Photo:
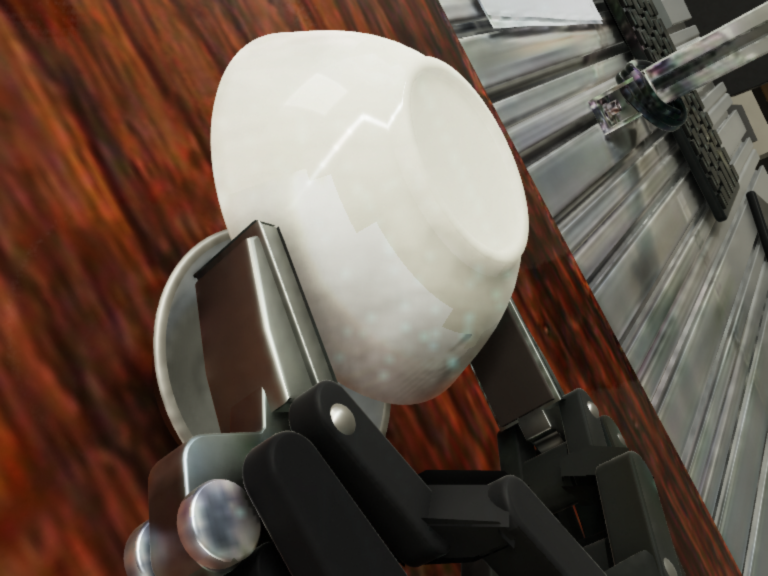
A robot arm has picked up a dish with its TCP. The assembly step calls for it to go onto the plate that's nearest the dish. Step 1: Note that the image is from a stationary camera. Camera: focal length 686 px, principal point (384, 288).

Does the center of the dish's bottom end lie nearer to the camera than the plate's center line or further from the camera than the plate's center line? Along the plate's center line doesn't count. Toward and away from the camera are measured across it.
further
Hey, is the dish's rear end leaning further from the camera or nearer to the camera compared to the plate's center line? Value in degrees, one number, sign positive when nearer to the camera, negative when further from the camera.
-5
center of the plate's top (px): (290, 360)
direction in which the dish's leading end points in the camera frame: [-0.76, 0.33, 0.55]
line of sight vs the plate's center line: 42°
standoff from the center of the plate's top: 29 mm
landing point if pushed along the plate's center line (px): (296, 252)
